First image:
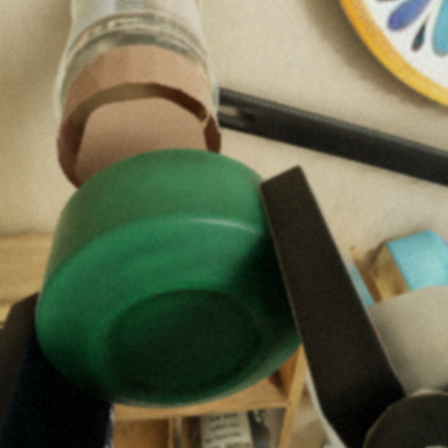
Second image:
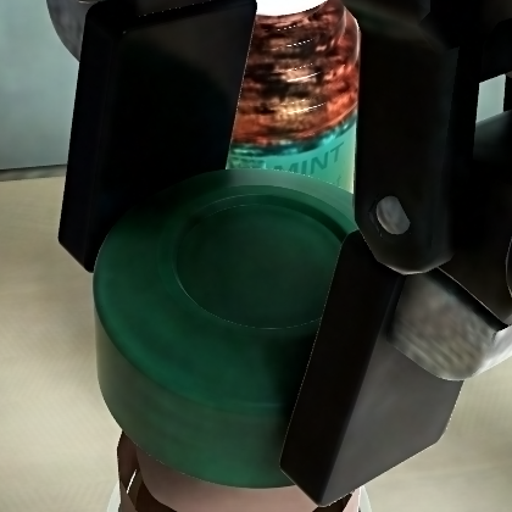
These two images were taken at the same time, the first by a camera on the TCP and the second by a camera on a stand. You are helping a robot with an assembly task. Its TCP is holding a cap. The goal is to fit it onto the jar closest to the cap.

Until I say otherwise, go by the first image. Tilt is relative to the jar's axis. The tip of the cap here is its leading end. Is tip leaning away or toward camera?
away

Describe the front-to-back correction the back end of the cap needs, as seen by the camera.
Leaning away from the camera

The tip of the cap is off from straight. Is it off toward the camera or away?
away

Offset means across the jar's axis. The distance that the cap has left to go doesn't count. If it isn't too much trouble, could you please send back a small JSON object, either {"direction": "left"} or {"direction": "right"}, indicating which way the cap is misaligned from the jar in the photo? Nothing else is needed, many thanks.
{"direction": "right"}

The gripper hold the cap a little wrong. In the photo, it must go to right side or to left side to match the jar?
Left side
